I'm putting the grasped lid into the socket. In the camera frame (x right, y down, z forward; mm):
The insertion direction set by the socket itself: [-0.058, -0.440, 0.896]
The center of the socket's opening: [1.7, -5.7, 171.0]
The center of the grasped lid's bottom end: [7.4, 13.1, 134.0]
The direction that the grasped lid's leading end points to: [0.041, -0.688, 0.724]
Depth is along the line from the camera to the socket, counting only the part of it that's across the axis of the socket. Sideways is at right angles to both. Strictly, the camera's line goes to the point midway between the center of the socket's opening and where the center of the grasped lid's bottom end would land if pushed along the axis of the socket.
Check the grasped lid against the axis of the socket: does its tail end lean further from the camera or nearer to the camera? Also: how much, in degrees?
Further, 16°
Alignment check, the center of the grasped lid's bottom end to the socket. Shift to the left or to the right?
Left
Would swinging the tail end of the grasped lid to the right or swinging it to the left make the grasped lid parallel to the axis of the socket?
Right
